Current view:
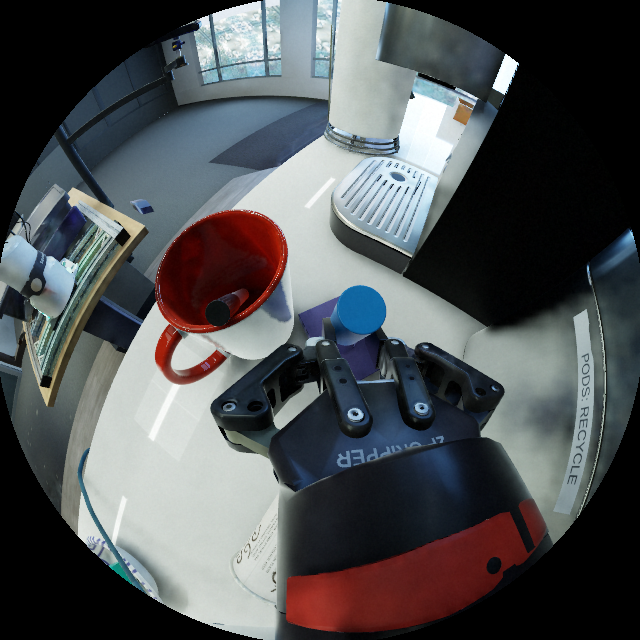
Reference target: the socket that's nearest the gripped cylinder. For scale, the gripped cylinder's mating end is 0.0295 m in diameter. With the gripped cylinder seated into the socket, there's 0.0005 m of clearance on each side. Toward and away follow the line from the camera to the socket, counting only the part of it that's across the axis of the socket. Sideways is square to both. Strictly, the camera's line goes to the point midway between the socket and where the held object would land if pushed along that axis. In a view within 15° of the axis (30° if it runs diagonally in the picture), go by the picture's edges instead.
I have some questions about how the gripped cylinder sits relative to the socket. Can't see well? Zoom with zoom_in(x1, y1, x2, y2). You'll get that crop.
zoom_in(290, 270, 390, 370)
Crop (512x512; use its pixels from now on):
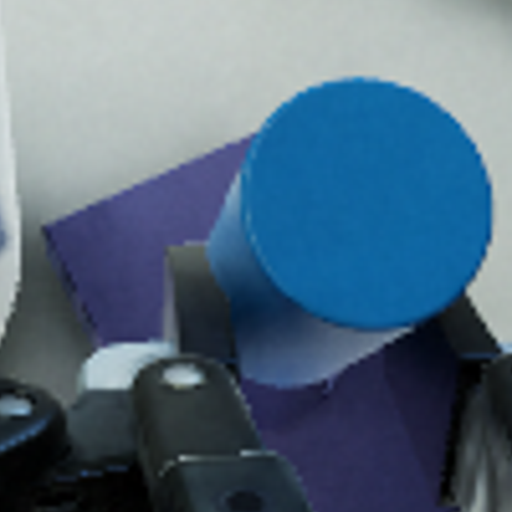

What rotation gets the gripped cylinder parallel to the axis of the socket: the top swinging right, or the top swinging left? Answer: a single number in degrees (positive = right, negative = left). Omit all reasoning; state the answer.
-4

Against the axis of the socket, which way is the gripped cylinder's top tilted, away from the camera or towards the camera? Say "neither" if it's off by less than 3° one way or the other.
Towards

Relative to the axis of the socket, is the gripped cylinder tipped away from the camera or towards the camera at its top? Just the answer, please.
Towards

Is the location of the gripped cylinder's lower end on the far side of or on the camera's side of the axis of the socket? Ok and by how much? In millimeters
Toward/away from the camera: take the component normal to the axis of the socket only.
2.8 mm to the far side

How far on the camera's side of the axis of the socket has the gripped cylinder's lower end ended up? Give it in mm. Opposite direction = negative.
-2.8

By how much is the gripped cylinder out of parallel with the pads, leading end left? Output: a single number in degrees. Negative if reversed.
1
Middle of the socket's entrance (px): (256, 347)
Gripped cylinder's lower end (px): (283, 295)
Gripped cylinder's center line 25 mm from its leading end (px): (312, 263)
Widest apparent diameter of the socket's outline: 171 px
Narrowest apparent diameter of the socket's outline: 162 px
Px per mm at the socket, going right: 5.6
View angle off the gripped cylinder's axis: 14°
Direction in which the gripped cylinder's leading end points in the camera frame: [-0.05, 0.21, 0.98]

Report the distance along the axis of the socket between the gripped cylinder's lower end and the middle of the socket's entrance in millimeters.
Hard to tell at this size: probably 9 to 31 mm. A closer look would settle it.
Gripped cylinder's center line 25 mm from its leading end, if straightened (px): (309, 239)
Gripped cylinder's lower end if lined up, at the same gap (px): (273, 309)
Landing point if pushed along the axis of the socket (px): (265, 335)
